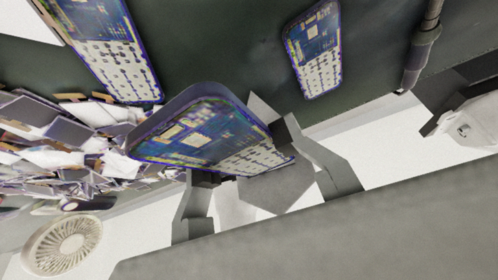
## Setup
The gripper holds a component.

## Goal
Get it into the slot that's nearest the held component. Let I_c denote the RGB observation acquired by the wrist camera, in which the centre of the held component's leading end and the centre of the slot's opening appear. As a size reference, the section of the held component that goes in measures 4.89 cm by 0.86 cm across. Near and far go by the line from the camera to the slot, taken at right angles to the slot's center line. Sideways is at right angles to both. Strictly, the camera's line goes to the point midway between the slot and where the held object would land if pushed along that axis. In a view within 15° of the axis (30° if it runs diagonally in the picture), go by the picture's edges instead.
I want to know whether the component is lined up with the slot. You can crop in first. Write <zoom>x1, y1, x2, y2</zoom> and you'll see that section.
<zoom>120, 0, 350, 230</zoom>
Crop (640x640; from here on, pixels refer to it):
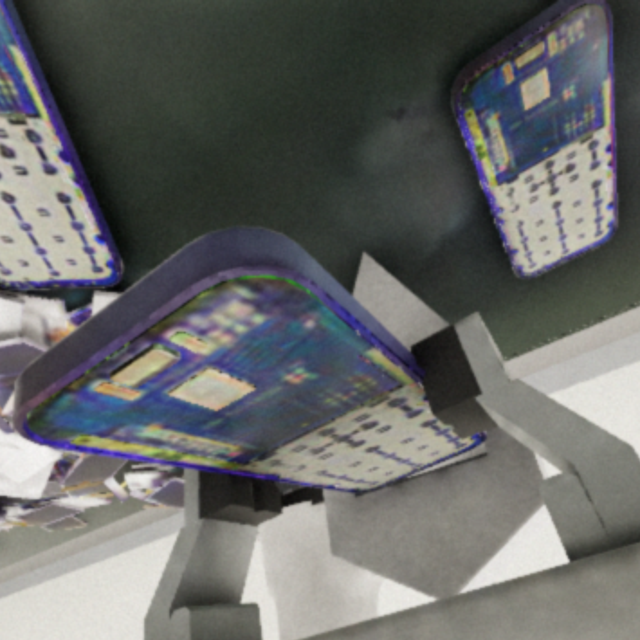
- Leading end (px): (422, 458)
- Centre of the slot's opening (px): (414, 464)
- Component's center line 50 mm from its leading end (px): (352, 430)
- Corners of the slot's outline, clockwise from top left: (350, 472), (479, 428), (487, 455), (355, 497)
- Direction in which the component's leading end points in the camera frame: [0.46, 0.28, 0.84]
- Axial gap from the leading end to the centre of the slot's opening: 1.8 mm
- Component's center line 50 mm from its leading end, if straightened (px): (349, 415)
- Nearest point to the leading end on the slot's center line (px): (412, 463)
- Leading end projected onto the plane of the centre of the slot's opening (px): (424, 460)

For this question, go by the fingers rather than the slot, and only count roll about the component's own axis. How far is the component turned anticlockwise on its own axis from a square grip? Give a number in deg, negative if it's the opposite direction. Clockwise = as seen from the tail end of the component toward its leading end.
1

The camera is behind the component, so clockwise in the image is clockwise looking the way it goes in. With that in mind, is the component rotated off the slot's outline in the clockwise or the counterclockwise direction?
It's rotated off in the counterclockwise direction.

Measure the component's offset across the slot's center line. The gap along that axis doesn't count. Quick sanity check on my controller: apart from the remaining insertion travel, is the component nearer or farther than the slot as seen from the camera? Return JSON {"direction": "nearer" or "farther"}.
{"direction": "nearer"}

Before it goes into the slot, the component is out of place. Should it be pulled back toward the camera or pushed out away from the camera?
Pushed out

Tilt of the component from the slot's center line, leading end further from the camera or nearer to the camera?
Further

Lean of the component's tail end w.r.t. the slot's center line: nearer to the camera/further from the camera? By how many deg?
Nearer, 3 deg
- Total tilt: 5 deg
